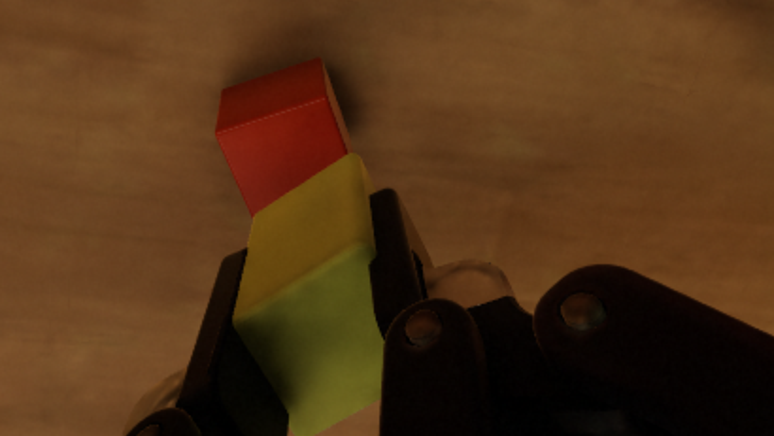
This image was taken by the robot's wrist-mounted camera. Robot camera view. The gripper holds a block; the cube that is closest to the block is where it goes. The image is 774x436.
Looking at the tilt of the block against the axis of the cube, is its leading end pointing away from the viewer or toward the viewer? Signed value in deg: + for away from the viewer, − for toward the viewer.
+6
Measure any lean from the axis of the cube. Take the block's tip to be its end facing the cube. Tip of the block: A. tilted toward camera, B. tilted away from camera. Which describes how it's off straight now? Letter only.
B
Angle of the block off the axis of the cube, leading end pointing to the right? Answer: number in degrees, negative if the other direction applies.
+5
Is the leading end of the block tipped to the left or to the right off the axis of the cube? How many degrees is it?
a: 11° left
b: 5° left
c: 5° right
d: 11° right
c
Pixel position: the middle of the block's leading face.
(330, 232)
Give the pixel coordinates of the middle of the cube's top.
(289, 163)
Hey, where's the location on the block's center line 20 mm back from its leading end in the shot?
(331, 291)
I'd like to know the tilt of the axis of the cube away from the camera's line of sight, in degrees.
32
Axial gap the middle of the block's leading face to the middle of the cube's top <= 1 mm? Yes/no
no
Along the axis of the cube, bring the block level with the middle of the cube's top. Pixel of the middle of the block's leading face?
(319, 159)
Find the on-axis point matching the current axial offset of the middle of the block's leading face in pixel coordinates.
(293, 236)
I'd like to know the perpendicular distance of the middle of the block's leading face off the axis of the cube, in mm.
8
